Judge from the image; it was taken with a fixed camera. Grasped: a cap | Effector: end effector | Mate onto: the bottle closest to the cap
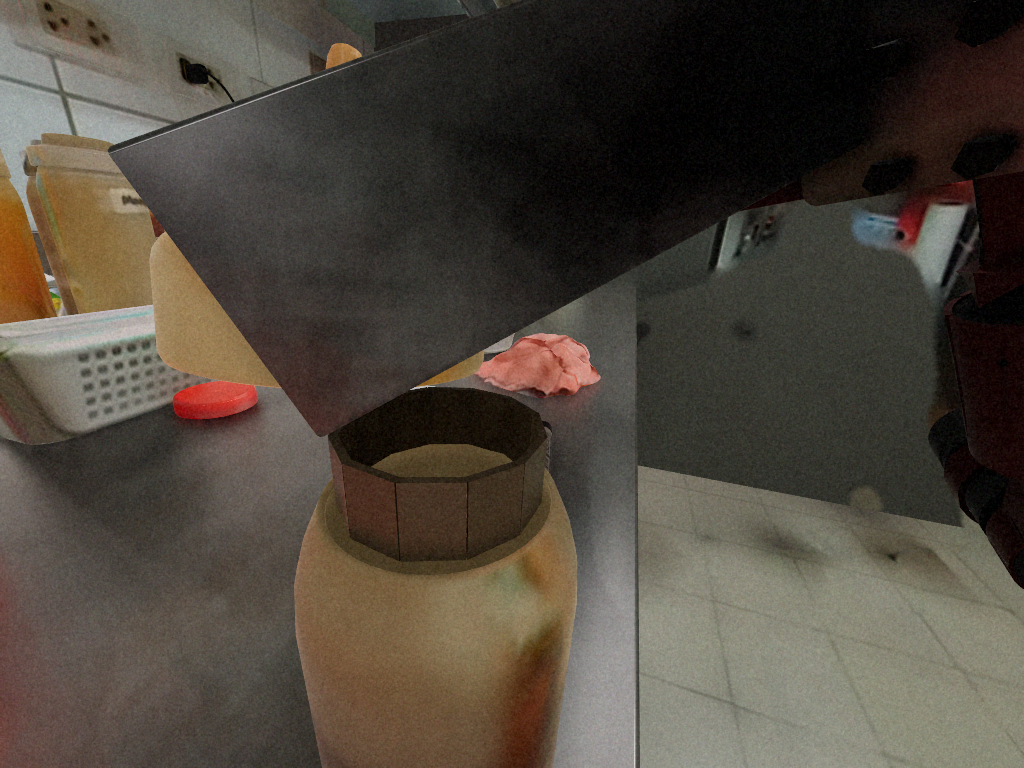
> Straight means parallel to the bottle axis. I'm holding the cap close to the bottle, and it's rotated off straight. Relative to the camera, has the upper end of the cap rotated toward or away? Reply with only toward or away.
away
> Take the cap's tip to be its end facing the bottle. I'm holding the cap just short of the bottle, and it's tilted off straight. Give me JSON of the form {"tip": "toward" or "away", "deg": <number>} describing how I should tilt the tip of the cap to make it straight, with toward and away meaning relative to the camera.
{"tip": "away", "deg": 7}
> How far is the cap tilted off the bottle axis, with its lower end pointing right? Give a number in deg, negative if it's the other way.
-5
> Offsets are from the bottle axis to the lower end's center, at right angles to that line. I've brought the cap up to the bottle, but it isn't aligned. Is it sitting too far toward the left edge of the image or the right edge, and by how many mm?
The left edge, 15 mm
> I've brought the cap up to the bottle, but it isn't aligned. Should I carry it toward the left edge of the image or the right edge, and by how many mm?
The right edge, 15 mm
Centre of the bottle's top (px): [442, 423]
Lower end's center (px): [344, 358]
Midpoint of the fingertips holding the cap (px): [286, 298]
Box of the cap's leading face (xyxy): [157, 339, 482, 393]
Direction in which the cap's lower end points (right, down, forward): [-0.10, 0.97, 0.21]
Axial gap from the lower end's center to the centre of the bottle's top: 12 mm
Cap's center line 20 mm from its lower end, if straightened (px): [329, 216]
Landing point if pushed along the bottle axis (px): [351, 430]
